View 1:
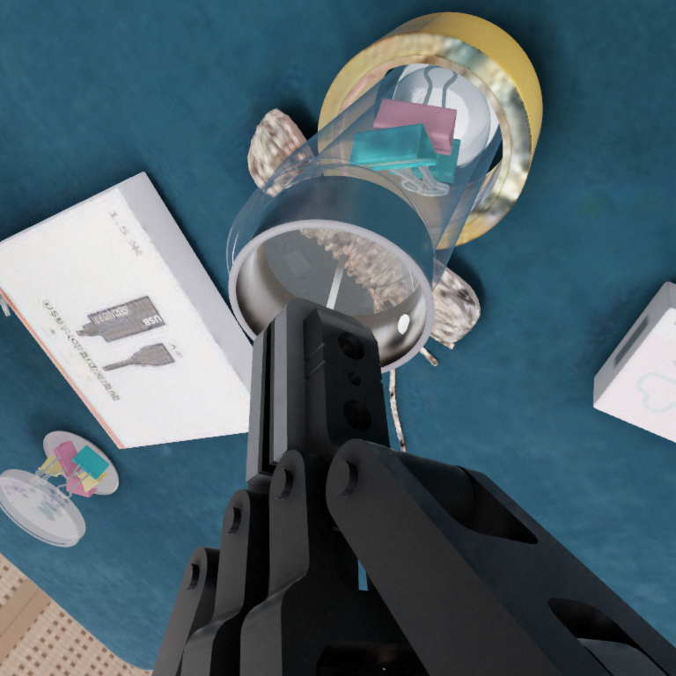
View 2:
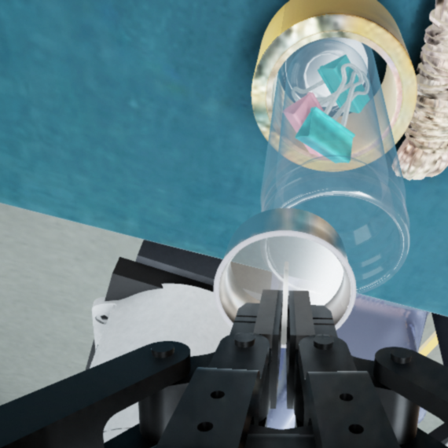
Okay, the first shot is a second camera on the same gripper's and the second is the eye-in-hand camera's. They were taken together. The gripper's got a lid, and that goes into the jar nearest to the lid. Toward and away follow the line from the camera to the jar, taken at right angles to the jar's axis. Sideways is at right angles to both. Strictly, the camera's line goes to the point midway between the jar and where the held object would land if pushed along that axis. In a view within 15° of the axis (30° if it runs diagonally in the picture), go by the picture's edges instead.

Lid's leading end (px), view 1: [343, 254]
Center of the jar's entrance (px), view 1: [316, 283]
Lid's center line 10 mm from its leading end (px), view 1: [337, 278]
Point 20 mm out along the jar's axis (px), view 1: [289, 318]
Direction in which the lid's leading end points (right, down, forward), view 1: [0.17, -0.70, 0.69]
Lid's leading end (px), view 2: [286, 262]
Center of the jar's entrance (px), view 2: [334, 249]
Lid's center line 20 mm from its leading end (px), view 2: [285, 291]
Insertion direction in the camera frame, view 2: [0.00, -0.69, 0.72]
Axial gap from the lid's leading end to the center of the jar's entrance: 8.2 mm
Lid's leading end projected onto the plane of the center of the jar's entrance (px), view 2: [287, 248]
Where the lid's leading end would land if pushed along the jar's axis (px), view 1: [353, 241]
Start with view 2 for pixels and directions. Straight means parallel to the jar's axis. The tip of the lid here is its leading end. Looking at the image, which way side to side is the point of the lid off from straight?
Left
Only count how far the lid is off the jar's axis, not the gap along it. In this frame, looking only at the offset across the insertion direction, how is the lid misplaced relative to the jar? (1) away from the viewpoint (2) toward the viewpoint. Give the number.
2
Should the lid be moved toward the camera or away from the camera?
away from the camera
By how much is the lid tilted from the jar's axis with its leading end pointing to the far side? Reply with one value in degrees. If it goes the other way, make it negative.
13.3
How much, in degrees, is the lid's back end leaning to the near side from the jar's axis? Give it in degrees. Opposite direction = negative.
13.3
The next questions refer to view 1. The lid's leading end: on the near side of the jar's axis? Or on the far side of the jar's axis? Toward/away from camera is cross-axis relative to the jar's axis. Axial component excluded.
Near side
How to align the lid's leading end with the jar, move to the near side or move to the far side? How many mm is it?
19.4 mm to the far side
